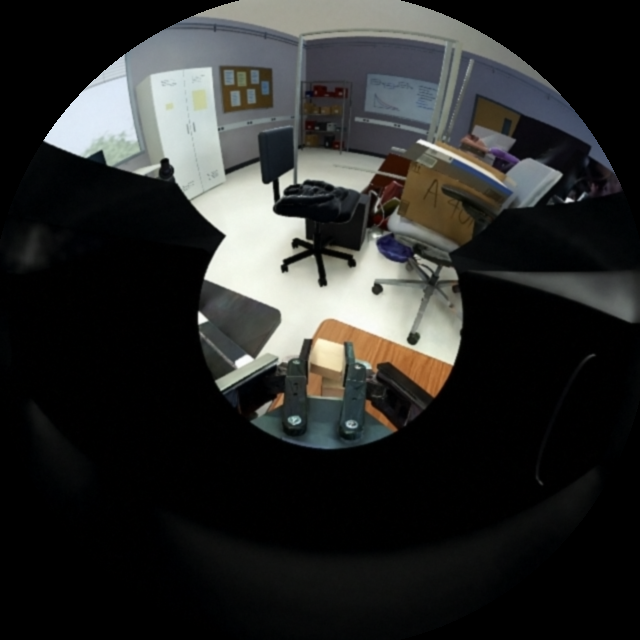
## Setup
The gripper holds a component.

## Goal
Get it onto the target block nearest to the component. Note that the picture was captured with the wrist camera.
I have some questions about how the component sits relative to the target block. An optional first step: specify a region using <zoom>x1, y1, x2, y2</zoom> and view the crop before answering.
<zoom>280, 310, 380, 410</zoom>
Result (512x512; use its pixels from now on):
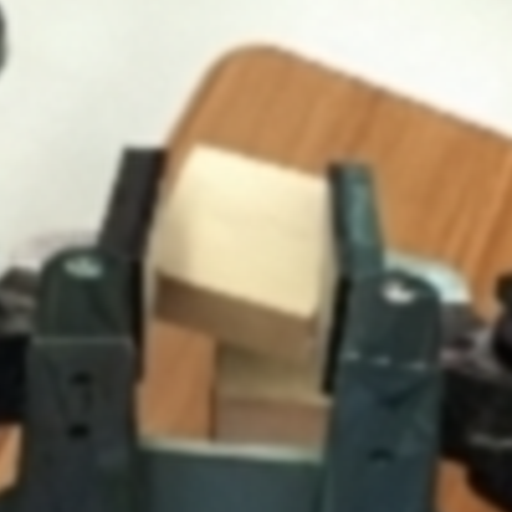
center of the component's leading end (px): x=245, y=276
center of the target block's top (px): x=299, y=322
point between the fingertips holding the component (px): x=242, y=206
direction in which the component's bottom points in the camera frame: [-0.03, 0.73, 0.68]
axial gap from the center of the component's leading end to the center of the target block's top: 9.6 mm
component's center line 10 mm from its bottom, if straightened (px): x=248, y=250
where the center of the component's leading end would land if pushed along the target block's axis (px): x=242, y=299
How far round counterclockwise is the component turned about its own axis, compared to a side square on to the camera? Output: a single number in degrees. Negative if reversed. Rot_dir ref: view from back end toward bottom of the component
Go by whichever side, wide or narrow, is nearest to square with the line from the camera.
-13
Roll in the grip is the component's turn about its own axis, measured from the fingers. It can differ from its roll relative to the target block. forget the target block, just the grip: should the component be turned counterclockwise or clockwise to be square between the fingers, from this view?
counterclockwise
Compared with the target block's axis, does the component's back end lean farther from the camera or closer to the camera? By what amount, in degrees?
farther, 10 degrees
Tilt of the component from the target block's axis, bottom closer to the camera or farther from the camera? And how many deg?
closer, 10 degrees
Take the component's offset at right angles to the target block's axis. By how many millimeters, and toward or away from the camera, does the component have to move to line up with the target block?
2.8 mm toward the camera.
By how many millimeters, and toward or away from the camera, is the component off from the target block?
2.8 mm away from the camera.
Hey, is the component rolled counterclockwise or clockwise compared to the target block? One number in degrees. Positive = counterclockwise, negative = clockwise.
-14
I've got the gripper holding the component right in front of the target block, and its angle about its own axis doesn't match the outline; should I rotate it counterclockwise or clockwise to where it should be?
Rotate it 14° counterclockwise.
